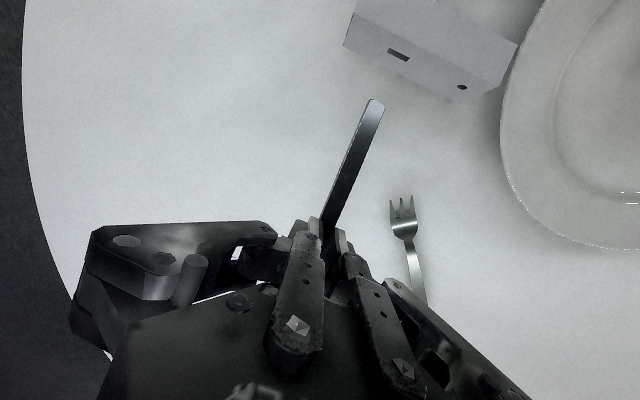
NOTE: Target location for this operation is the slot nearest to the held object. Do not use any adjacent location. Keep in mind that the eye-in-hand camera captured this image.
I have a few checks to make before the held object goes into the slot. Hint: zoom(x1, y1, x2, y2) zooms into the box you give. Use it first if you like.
zoom(350, 10, 510, 170)
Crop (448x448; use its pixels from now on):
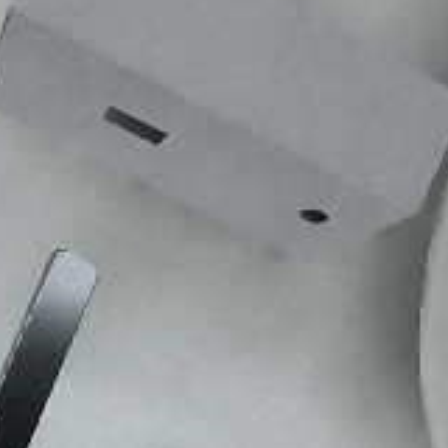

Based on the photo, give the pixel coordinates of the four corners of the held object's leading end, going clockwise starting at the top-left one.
(51, 249), (58, 245), (101, 270), (94, 274)

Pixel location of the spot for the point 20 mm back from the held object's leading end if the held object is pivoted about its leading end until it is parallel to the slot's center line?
(38, 348)

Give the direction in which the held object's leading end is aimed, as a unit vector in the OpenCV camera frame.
[0.40, -0.92, 0.00]

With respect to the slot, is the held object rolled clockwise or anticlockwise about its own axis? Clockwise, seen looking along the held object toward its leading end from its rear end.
Clockwise

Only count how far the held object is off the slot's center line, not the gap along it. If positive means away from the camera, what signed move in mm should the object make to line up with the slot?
-4 mm

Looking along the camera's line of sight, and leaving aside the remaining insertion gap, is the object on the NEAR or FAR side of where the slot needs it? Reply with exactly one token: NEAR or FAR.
FAR

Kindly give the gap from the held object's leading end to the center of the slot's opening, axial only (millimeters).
28

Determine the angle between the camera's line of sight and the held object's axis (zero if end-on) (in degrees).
67

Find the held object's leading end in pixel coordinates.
(76, 259)

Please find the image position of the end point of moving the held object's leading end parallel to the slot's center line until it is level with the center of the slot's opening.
(130, 135)

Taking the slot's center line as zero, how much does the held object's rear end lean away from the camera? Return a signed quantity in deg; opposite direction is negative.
-3

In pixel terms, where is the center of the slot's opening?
(134, 126)
